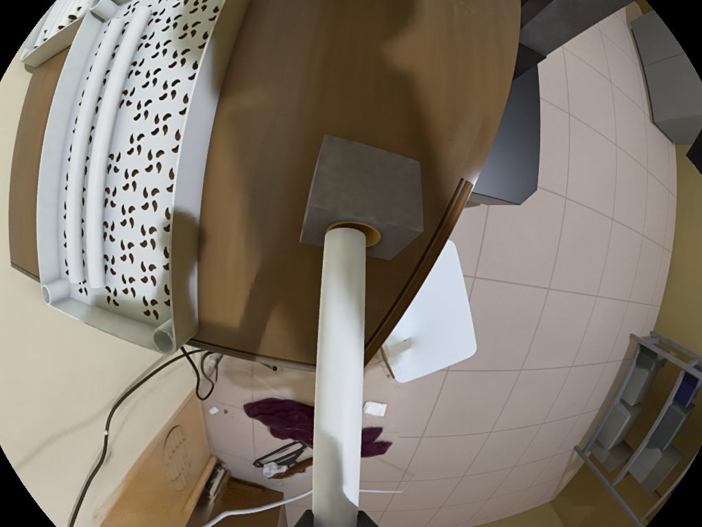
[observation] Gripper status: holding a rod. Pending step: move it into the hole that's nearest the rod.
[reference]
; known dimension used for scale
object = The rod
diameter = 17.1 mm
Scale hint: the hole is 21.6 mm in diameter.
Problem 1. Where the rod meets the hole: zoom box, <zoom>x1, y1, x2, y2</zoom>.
<zoom>230, 160, 450, 380</zoom>
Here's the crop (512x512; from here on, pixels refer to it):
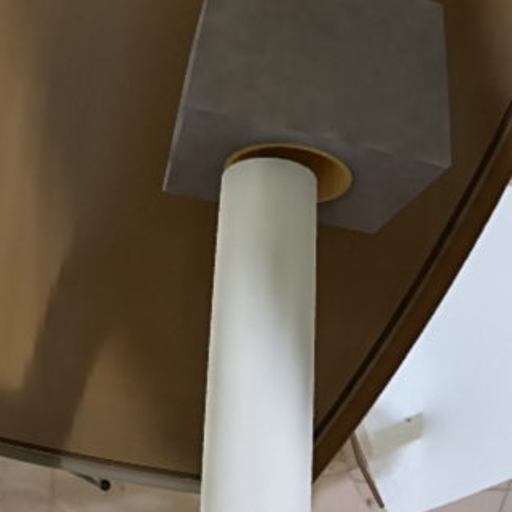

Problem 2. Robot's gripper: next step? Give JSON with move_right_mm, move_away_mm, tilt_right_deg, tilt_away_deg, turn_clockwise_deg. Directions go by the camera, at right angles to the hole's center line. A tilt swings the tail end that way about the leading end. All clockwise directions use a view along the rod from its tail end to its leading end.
{"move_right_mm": 3.3, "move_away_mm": 2.5, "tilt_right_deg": -3, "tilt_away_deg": 0, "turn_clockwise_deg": 0}
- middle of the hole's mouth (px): [287, 176]
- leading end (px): [269, 181]
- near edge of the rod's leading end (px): [271, 157]
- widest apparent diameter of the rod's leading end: 94 px
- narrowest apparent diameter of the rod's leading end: 44 px
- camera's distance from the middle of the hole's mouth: 11.9 cm
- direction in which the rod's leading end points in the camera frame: [0.03, -0.93, 0.38]
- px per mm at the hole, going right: 5.3
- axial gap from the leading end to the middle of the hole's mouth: 2.7 mm
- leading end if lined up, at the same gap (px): [286, 189]
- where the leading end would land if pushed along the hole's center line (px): [270, 168]
